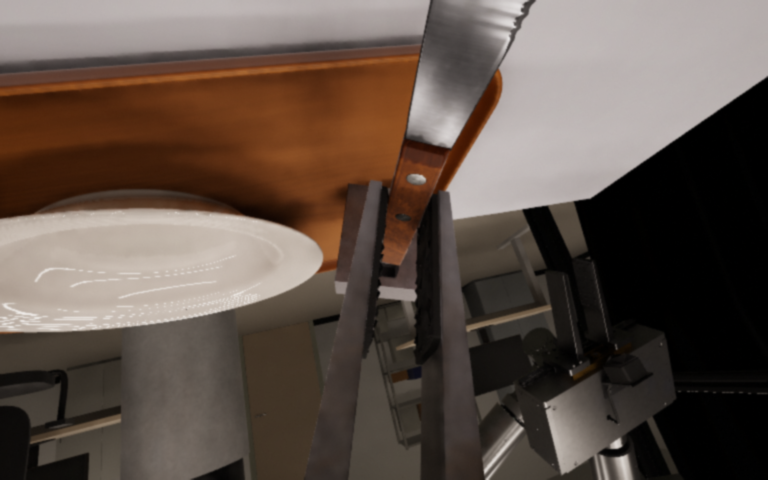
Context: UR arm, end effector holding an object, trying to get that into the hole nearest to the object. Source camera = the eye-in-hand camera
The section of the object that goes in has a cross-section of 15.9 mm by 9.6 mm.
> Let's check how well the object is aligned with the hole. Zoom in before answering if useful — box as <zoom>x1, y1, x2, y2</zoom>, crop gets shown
<zoom>340, 180, 450, 290</zoom>
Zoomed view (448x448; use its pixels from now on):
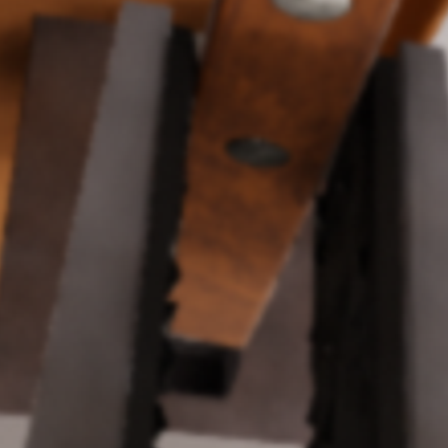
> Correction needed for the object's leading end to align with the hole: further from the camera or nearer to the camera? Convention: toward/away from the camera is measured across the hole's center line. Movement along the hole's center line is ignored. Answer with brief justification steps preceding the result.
Leading end at x=200, y=306, hole at x=179, y=352
Gap along the axis ≈ 28.5 mm
Pushed straight in, it lands at x=178, y=368
Its miss has a component of 15.3 px nearer to the camera
Scale that way ≈ 6.4 px/mm
Offset = 15.3 / 6.4 = 2.4 mm
=> Further
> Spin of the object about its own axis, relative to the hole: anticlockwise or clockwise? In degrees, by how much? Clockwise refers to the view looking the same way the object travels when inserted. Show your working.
Across its leading end, its midline runs from x=143, y=293 to x=257, y=319
Matched to the hole, that would run from x=142, y=300 to x=258, y=312
So it's rolled about 7° clockwise
=> 7 degrees clockwise
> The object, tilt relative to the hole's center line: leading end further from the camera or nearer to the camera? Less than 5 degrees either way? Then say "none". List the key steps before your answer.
Leading end at x=200, y=306
50 mm back along its center line: x=253, y=152
If it were straight, that would be at x=260, y=140
The difference has a component of 13.9 px nearer to the camera
At about 9.27 px/mm, that's 13.9 / 9.27 = 1.5 mm
Its back end leans asin(1.5 / 50) = 2° that way, so its leading end points further from the camera
=> none
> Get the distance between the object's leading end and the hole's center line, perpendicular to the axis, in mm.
2.5
